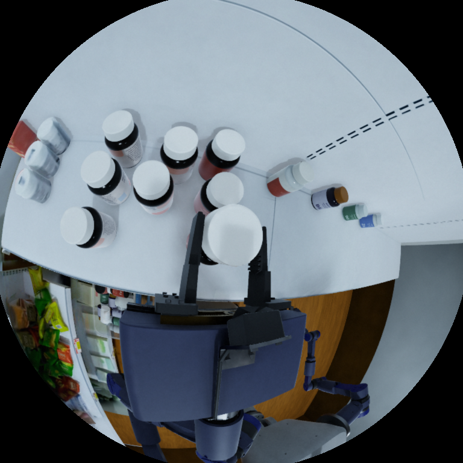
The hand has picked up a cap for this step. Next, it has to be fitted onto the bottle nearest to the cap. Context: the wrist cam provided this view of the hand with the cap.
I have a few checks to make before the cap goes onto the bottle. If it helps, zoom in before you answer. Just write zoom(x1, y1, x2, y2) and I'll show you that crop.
zoom(170, 170, 280, 280)
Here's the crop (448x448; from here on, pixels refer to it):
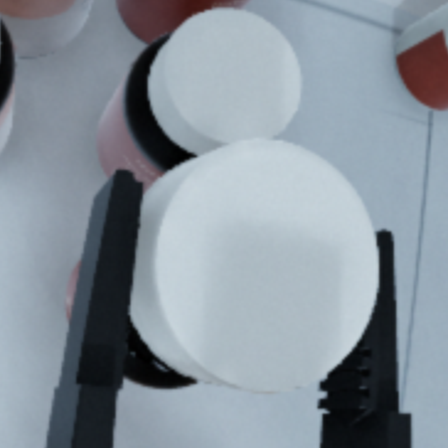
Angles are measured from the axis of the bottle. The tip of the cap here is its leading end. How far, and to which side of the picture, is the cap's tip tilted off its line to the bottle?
5° to the left
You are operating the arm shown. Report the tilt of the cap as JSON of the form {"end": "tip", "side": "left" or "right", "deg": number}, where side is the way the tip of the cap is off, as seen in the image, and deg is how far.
{"end": "tip", "side": "left", "deg": 5}
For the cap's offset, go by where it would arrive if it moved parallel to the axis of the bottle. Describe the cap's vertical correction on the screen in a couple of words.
Move it down
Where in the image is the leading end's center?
(233, 268)
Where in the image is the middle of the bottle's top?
(193, 305)
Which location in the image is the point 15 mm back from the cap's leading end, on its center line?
(267, 266)
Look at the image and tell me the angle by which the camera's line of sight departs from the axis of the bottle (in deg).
16 degrees
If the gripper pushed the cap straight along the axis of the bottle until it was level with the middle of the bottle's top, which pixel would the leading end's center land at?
(162, 276)
